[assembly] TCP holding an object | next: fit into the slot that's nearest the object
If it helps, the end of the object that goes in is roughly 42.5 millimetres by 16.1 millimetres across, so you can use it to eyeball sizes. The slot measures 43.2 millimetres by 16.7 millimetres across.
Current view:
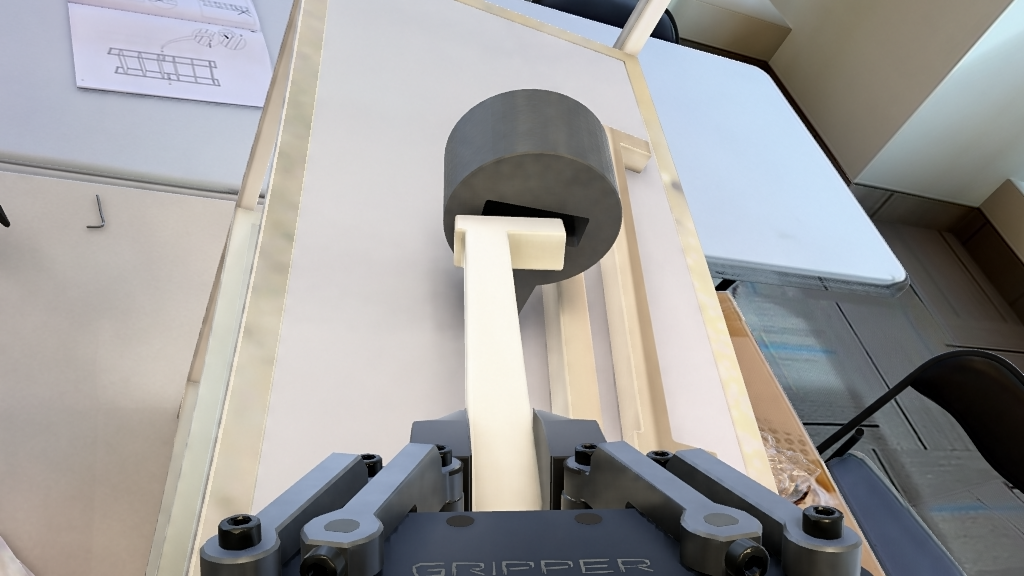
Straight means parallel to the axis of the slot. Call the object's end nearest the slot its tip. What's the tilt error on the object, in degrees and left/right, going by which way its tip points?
2° left
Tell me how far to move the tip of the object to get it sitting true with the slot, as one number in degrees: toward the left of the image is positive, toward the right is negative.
-2°
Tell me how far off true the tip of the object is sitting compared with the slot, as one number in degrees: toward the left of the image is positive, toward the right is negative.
2°
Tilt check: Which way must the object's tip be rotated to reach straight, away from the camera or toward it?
The tip must be rotated 20° toward the camera.
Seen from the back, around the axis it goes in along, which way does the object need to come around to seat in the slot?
Clockwise
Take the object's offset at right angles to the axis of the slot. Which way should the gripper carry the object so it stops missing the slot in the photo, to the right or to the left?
It should carry it to the right.
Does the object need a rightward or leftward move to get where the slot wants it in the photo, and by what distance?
Rightward, 10.4 mm
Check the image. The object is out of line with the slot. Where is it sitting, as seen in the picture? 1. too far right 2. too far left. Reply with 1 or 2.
2
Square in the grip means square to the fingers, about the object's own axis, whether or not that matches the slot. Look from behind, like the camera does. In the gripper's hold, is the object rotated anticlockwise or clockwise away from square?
It's rotated clockwise by 2 degrees.
